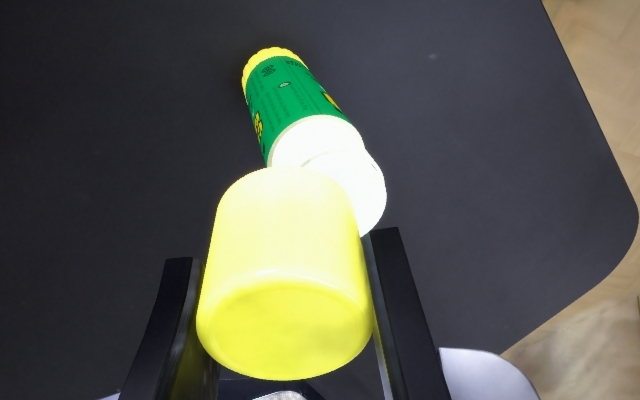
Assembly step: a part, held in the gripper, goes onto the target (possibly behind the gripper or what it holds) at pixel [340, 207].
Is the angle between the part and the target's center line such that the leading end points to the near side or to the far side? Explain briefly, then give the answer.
Leading end at (286, 223)
20 mm back along its center line: (286, 293)
If it were straight, that would be at (305, 283)
The difference has a component of 3.6 px to the far side
At about 3.97 px/mm, that's 3.6 / 3.97 = 0.9 mm
Its tail end leans asin(0.9 / 20) = 3° that way, so its leading end points to the near side
Final answer: Near side
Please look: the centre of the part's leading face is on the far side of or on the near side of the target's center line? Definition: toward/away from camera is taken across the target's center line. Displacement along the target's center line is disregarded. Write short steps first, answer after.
Leading end at (286, 223), target at (340, 207)
Gap along the axis ≈ 8.0 mm
Pushed straight on, it lands at (281, 204)
Its miss has a component of 25.1 px to the near side
Scale that way ≈ 3.4 px/mm
Offset = 25.1 / 3.4 = 7.4 mm
Final answer: Near side
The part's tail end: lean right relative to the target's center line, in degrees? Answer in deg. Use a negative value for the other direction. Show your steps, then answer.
Leading end at (286, 223)
20 mm back along its center line: (286, 293)
If it were straight, that would be at (305, 283)
The difference has a component of 21.8 px left
At about 5.41 px/mm, that's 21.8 / 5.41 = 4.0 mm
Its tail end leans asin(4.0 / 20) = 12° that way, so its leading end points right
Final answer: -12
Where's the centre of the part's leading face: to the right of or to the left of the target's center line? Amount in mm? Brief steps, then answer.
Leading end at (286, 223), target at (340, 207)
Gap along the axis ≈ 8.0 mm
Pushed straight on, it lands at (281, 204)
Its miss has a component of 53.6 px left
Scale that way ≈ 4.12 px/mm
Offset = 53.6 / 4.12 = 13.0 mm
Final answer: 13.0 mm left
